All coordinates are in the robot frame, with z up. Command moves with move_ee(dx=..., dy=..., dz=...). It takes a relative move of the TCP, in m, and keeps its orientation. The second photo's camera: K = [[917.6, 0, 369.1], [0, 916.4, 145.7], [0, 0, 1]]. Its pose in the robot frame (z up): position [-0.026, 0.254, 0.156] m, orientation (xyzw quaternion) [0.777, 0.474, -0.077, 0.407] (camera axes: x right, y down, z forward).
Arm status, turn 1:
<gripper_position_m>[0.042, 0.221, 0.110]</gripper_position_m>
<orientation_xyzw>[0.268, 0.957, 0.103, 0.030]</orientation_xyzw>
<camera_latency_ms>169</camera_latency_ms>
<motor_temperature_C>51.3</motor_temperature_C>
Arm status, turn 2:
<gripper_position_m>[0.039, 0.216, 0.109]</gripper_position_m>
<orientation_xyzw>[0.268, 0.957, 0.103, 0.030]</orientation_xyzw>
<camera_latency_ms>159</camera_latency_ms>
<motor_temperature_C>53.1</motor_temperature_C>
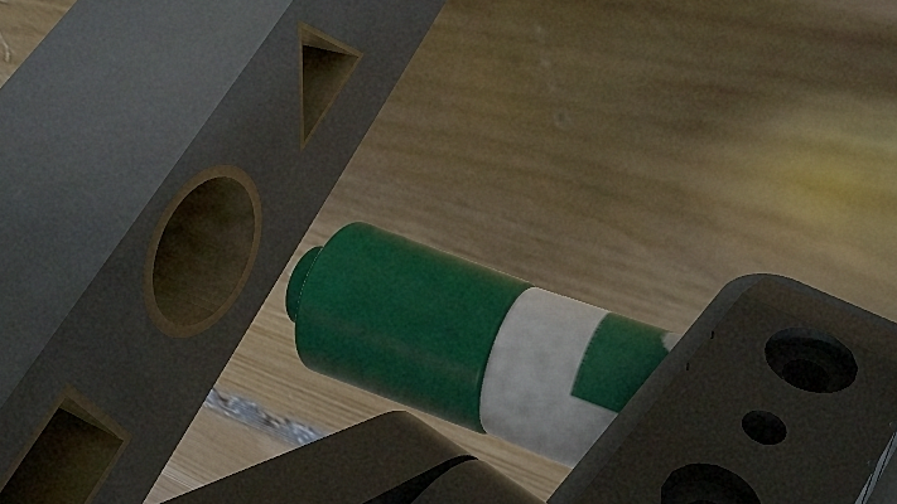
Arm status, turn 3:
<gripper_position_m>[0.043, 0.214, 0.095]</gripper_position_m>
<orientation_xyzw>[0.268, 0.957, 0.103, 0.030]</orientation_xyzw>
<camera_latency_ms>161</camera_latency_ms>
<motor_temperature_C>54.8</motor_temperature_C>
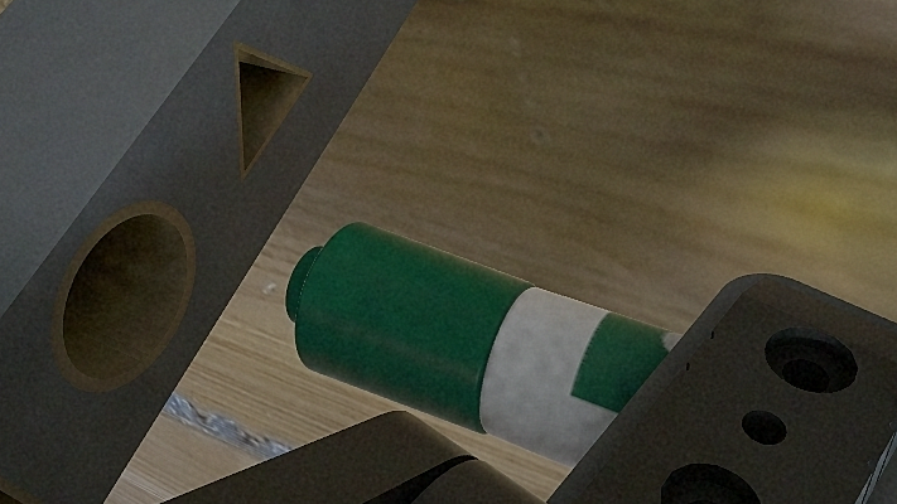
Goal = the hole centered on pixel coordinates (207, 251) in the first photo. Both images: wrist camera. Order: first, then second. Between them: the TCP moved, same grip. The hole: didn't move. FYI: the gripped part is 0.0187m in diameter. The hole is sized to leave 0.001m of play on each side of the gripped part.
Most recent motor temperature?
54.8 C

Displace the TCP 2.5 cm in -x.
move_ee(dx=-0.025, dy=0.000, dz=0.000)

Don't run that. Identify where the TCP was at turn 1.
[0.042, 0.221, 0.110]
